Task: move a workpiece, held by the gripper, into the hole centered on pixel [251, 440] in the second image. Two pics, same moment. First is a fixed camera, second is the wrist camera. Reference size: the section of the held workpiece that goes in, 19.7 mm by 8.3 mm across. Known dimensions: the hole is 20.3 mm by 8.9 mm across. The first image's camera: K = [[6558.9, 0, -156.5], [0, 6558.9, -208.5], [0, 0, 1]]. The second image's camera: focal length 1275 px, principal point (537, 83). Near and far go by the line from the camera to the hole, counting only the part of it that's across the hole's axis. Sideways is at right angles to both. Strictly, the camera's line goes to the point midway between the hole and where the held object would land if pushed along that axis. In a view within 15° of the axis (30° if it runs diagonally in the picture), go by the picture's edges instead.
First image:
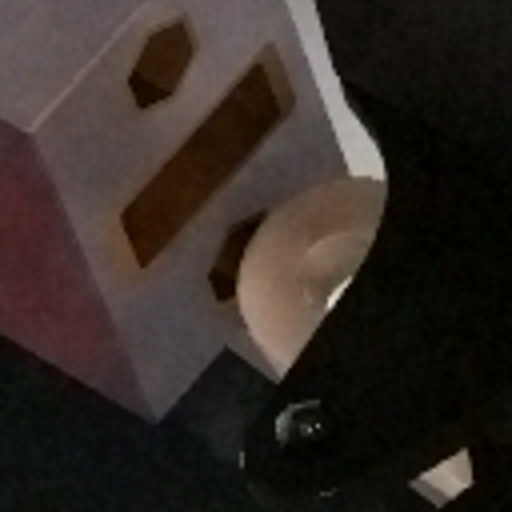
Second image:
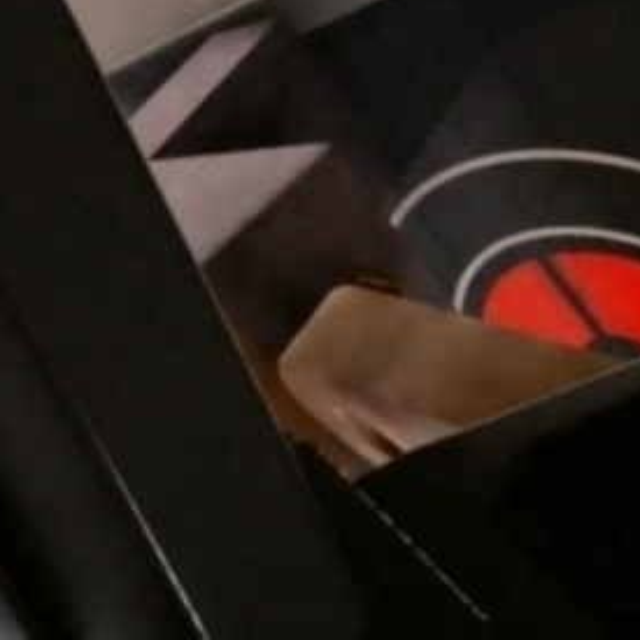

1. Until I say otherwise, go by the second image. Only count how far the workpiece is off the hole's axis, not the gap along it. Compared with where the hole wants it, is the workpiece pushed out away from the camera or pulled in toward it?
Pushed out
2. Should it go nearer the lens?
Yes
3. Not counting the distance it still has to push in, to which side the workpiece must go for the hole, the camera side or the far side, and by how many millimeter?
To the camera side, 3.0 mm.
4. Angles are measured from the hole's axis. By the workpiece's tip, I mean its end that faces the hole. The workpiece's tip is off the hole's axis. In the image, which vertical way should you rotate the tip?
Down
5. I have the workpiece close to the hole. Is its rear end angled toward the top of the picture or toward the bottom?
Bottom
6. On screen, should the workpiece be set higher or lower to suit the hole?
lower
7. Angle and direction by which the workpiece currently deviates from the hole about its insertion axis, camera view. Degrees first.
8.3° counterclockwise
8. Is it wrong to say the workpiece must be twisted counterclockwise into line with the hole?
Yes
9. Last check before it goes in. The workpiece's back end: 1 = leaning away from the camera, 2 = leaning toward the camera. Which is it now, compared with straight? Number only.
1
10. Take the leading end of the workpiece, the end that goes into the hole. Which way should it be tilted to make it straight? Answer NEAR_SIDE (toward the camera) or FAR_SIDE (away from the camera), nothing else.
FAR_SIDE
